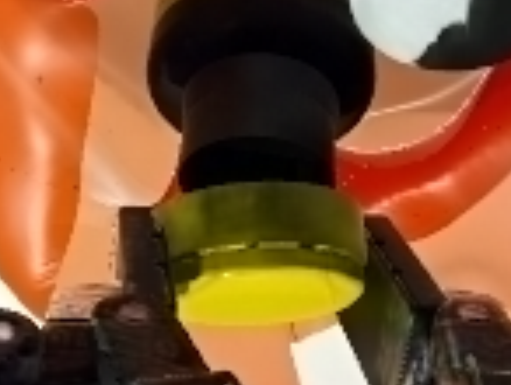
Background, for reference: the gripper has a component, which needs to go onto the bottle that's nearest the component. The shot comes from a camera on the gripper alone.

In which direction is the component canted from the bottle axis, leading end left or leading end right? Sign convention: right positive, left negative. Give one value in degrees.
-6
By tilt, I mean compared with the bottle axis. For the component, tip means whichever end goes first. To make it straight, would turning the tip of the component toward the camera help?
No
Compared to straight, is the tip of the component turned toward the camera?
Yes
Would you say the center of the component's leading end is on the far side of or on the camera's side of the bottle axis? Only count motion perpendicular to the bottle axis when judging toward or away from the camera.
camera's side
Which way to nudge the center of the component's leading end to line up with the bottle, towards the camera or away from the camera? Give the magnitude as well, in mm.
away, 7.8 mm
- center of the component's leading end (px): (254, 221)
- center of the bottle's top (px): (256, 184)
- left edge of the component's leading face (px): (146, 226)
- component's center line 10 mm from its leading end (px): (256, 274)
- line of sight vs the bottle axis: 56°
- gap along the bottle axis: 13.5 mm
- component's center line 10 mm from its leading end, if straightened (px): (251, 269)
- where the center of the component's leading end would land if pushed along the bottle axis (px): (257, 161)
